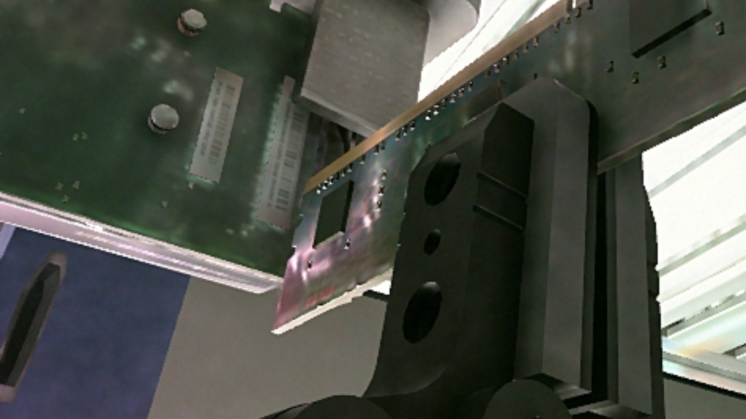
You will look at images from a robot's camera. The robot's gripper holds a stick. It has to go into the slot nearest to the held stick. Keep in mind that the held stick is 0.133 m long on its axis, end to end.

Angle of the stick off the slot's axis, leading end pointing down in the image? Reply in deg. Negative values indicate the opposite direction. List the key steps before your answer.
Leading end at [292, 253]
50 mm back along its center line: [464, 148]
If it were straight, that would be at [460, 152]
The difference has a component of 5.1 px up in the image
At about 5.99 px/mm, that's 5.1 / 5.99 = 0.9 mm
Its back end leans asin(0.9 / 50) = 1° that way, so its leading end points down in the image
=> 1
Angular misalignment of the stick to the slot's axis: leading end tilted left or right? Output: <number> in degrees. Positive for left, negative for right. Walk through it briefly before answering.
Leading end at [292, 253]
50 mm back along its center line: [464, 148]
If it were straight, that would be at [460, 152]
The difference has a component of 3.6 px right
At about 5.85 px/mm, that's 3.6 / 5.85 = 0.6 mm
Its back end leans asin(0.6 / 50) = 1° that way, so its leading end points left
=> 1
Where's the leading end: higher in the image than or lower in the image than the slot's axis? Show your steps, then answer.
Leading end at [292, 253], slot at [28, 321]
Gap along the axis ≈ 123.3 mm
Pushed straight in, it lands at [77, 383]
Its miss has a component of 53.0 px down in the image
Scale that way ≈ 3.7 px/mm
Offset = 53.0 / 3.7 = 14.3 mm
=> Lower
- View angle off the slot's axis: 19°
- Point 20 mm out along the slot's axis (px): [50, 302]
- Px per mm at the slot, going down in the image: 3.7
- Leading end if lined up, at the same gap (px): [221, 157]
